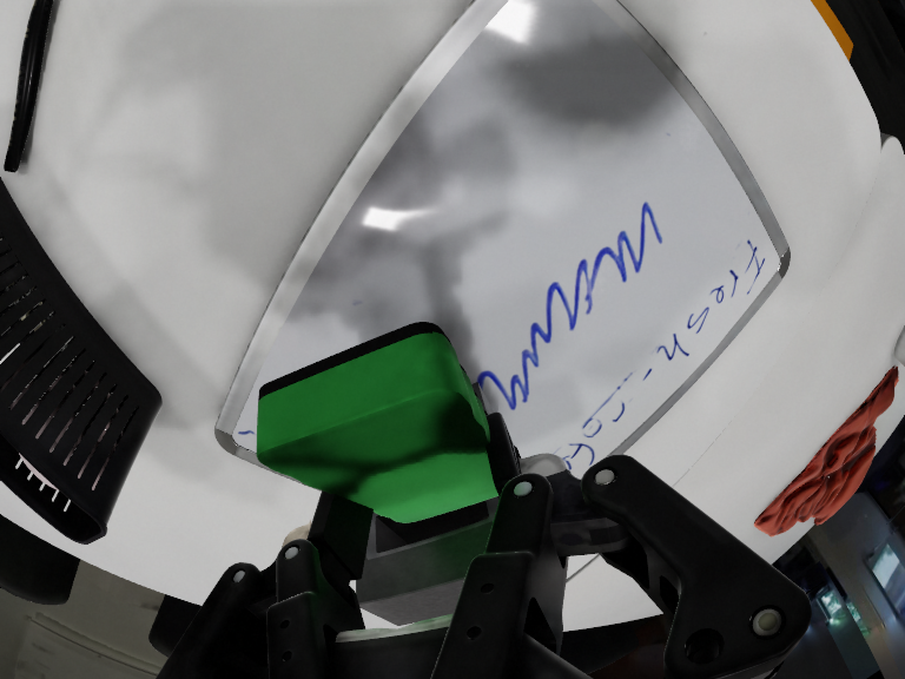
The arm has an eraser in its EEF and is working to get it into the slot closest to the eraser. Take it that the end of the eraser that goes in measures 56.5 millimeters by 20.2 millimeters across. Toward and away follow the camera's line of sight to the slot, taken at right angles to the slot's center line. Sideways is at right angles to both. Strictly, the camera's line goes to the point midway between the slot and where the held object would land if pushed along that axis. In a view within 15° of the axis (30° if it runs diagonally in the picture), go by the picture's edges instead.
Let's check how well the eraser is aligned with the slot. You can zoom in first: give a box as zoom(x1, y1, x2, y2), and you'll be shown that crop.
zoom(230, 160, 700, 630)
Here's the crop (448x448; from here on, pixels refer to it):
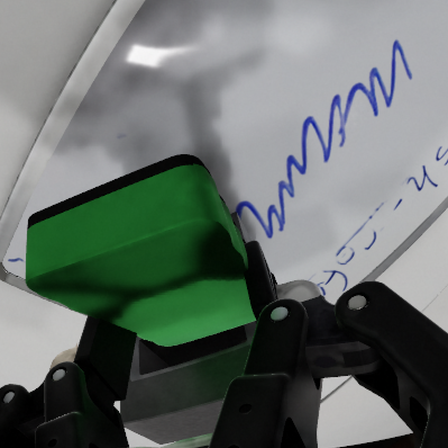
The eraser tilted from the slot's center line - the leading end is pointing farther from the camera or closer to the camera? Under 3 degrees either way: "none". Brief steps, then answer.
Leading end at [215, 313]
50 mm back along its center line: [177, 284]
If it were straight, that would be at [163, 248]
The difference has a component of 29.5 px closer to the camera
At about 1.72 px/mm, that's 29.5 / 1.72 = 17.2 mm
Its back end leans asin(17.2 / 50) = 20° that way, so its leading end points farther from the camera
Answer: Farther
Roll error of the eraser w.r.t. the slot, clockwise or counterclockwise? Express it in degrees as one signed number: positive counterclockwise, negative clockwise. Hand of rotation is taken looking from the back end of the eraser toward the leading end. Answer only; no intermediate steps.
-1
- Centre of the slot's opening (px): [188, 341]
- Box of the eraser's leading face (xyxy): [164, 277, 270, 347]
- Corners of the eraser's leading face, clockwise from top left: [164, 309], [258, 277], [270, 316], [172, 347]
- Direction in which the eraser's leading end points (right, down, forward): [0.28, 0.54, 0.80]
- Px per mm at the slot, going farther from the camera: 1.5
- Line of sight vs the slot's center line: 40 degrees
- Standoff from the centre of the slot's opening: 9.9 mm
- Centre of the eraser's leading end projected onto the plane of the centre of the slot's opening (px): [223, 323]
